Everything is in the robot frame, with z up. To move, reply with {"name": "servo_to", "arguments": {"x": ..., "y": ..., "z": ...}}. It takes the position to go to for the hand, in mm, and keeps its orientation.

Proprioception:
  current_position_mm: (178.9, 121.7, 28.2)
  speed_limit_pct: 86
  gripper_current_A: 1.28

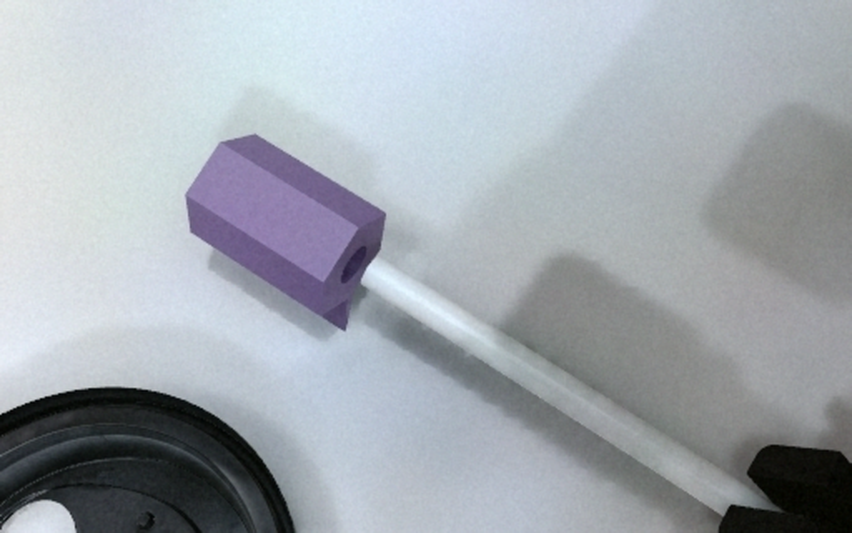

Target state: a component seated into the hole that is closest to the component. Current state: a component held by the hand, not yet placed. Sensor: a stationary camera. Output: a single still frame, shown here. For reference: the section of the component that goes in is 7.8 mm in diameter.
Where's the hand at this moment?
(178.9, 121.7, 28.2)

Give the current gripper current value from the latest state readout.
1.28 A

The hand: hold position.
{"name": "servo_to", "arguments": {"x": 178.9, "y": 121.7, "z": 28.2}}
